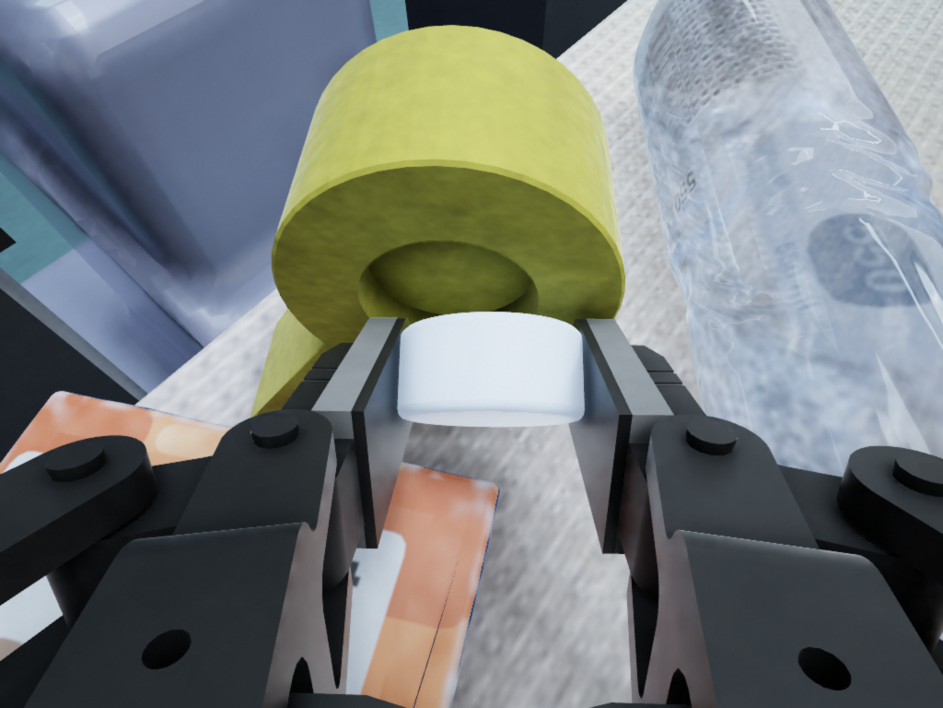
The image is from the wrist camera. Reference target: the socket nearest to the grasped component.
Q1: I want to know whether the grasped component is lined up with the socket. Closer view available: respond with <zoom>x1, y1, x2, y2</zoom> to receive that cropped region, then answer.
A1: <zoom>280, 180, 730, 630</zoom>
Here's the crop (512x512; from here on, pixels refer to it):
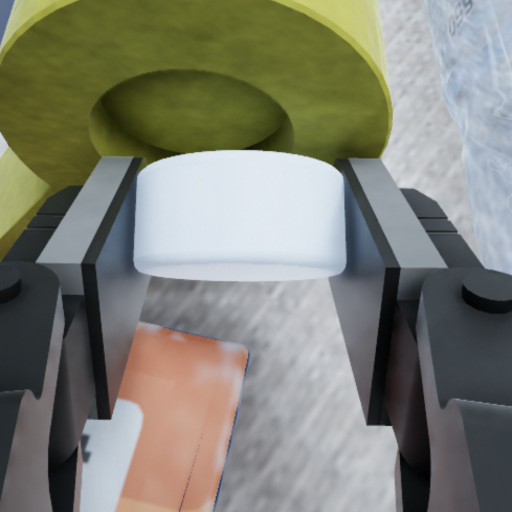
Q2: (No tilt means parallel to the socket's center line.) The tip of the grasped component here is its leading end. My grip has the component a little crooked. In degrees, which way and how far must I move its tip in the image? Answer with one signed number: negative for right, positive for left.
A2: -2.5°
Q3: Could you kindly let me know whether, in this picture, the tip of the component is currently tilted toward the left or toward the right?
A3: The tip is tilted toward the left.
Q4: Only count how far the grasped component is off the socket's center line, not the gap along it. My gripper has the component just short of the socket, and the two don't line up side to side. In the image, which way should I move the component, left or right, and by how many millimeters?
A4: Left, 7.9 mm
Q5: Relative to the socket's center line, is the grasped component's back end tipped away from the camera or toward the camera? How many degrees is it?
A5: Away, 19.1°
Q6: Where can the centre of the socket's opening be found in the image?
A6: (191, 140)
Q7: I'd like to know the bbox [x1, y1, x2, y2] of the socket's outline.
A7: [88, 68, 294, 194]
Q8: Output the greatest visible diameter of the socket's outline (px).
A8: 207 px
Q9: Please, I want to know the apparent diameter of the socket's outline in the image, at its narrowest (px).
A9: 124 px
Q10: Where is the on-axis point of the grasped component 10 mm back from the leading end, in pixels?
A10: (239, 240)
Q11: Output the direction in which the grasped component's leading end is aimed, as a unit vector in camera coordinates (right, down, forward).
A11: [0.01, -0.98, 0.21]
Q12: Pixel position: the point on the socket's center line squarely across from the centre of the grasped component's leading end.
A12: (188, 173)
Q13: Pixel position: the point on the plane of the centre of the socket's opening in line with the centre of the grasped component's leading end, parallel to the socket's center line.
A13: (240, 143)
